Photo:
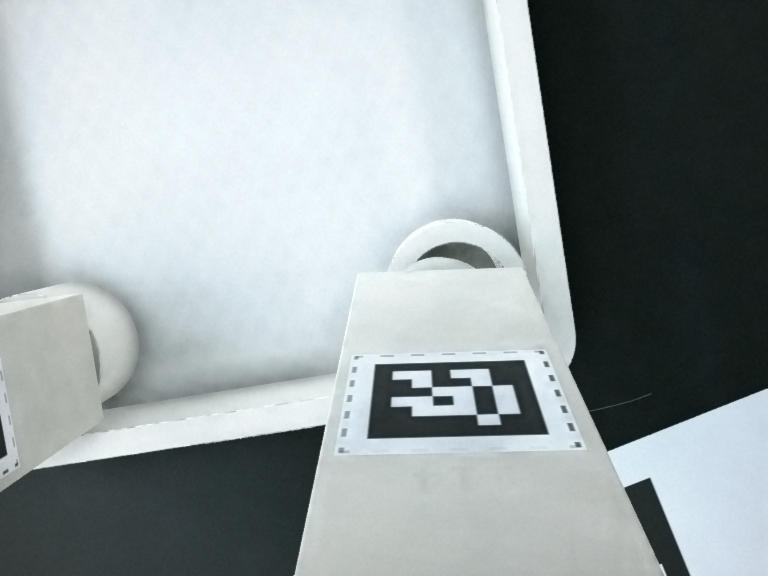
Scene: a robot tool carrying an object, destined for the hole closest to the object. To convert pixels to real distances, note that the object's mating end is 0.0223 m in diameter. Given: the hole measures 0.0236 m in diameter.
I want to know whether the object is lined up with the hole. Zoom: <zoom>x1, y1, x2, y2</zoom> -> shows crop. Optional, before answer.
<zoom>280, 230, 580, 530</zoom>
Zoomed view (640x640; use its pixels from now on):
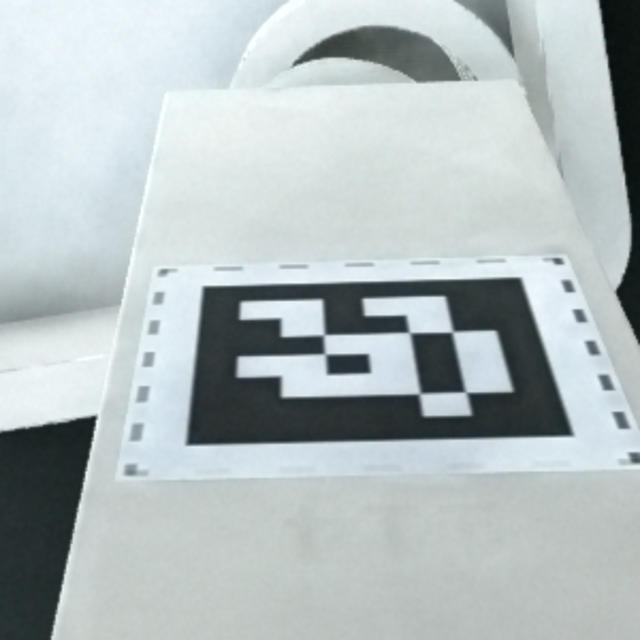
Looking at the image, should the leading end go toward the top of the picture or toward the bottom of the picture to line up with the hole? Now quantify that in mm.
0 mm
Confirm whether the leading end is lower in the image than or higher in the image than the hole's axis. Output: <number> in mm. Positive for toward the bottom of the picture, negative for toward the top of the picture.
0
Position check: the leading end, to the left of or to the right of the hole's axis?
Left
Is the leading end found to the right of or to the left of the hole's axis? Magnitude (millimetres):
Left, 4 mm
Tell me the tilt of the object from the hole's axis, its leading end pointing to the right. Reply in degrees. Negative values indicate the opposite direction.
-1
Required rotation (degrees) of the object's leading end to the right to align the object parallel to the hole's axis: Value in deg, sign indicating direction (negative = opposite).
1
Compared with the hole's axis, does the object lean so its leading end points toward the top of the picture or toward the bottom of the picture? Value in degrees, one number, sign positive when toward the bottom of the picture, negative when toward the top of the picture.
-12
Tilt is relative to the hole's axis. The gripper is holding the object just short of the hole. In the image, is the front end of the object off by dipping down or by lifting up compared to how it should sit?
up
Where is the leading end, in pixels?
[334, 148]
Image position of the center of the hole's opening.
[376, 142]
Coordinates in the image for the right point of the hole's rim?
[492, 143]
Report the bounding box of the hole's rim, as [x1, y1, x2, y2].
[261, 27, 491, 256]
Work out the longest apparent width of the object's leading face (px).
197 px
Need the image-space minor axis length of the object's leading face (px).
184 px
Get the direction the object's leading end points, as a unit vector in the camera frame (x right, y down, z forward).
[0.03, -0.32, 0.95]
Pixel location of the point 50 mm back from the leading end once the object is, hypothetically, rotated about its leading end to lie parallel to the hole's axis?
[350, 236]
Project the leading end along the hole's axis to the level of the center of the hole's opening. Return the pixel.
[333, 143]
